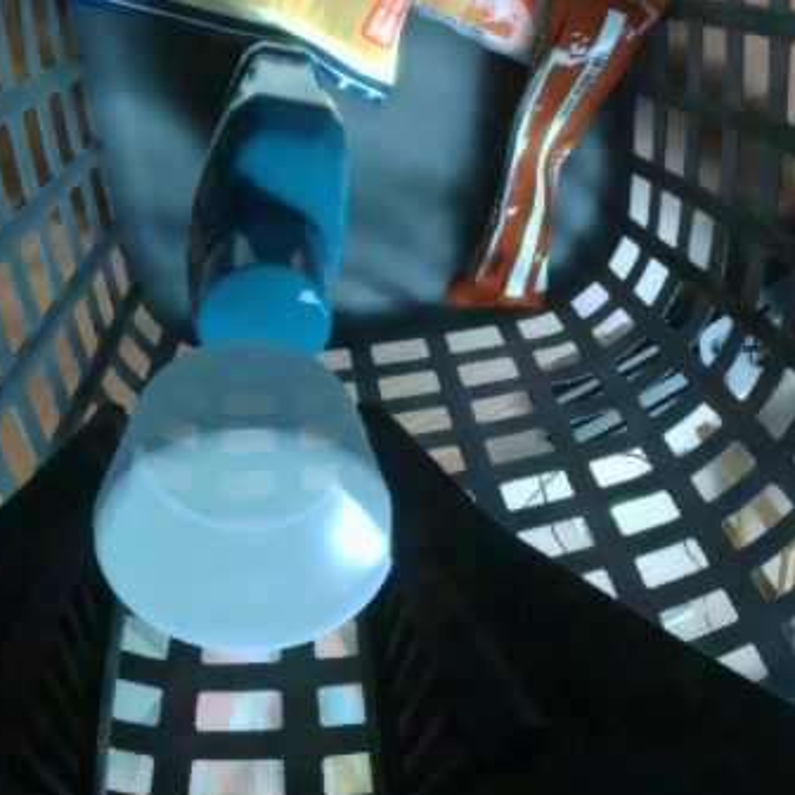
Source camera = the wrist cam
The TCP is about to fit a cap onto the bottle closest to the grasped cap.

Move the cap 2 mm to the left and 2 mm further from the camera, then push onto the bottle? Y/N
No. That move goes the wrong way. Swing the cap's rear end 13° further from the camera, pivoting on its leading end. Shift the cap 2 mm to the right and 2 mm further from the camera. Then push it straight on.
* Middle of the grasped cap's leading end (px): [246, 442]
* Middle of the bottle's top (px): [264, 327]
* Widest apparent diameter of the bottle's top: 135 px
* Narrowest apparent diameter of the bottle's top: 113 px
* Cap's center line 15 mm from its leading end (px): [245, 498]
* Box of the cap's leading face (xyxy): [131, 336, 361, 533]
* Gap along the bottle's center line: 35 mm
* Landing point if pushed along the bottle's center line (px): [252, 318]
